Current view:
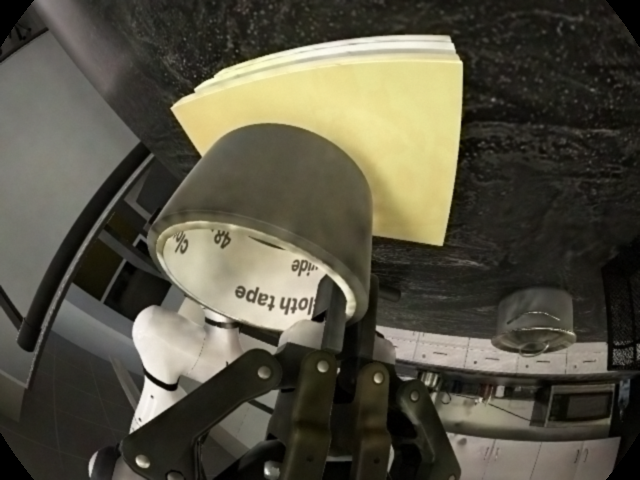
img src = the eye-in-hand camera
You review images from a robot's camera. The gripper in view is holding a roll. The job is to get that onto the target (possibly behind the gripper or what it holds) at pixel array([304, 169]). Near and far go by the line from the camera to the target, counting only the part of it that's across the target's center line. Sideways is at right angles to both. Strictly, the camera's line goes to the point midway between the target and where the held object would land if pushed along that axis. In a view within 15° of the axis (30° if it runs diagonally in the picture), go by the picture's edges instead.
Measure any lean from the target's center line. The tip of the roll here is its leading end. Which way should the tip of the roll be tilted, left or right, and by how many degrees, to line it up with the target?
Right, 6.5 degrees

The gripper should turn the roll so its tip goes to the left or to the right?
So the tip goes to the right.

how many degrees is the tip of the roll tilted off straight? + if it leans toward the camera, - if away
-12.5°

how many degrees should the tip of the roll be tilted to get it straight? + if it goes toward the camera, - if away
+12.5°

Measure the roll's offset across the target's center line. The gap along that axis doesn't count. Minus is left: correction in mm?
1 mm

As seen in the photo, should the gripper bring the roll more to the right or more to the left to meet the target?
It should bring it more to the right.

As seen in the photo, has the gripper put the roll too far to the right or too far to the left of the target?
It has put it too far to the left.
